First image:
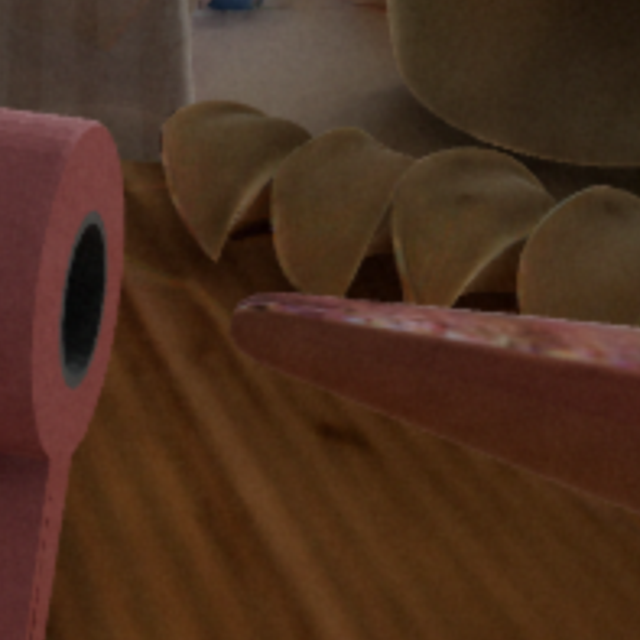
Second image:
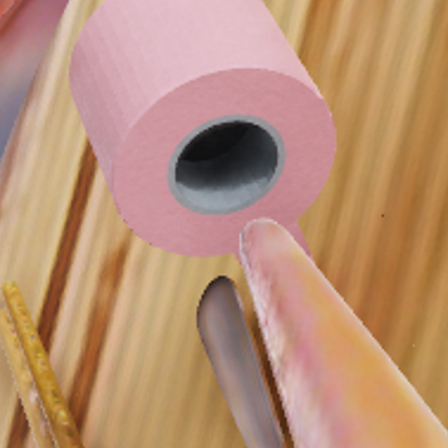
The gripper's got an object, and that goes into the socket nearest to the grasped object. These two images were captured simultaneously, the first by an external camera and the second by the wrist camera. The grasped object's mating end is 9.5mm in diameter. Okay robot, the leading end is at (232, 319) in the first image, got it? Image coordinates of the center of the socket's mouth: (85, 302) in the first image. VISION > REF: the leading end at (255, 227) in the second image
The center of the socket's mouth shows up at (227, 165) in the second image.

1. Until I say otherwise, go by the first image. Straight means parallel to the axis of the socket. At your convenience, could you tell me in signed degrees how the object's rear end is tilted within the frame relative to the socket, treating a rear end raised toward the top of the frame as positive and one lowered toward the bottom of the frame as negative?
-5°
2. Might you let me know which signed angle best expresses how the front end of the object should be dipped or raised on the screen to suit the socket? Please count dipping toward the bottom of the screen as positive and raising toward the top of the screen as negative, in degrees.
+5°
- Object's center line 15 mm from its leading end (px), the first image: (382, 356)
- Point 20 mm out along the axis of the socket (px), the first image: (280, 333)
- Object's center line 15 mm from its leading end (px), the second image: (294, 303)
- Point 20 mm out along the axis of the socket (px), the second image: (270, 251)
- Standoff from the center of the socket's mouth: 15.1 mm
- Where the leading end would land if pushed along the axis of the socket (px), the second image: (223, 164)
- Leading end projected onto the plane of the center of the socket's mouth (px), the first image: (85, 296)
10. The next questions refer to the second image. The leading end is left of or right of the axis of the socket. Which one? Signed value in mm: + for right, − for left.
-0.3
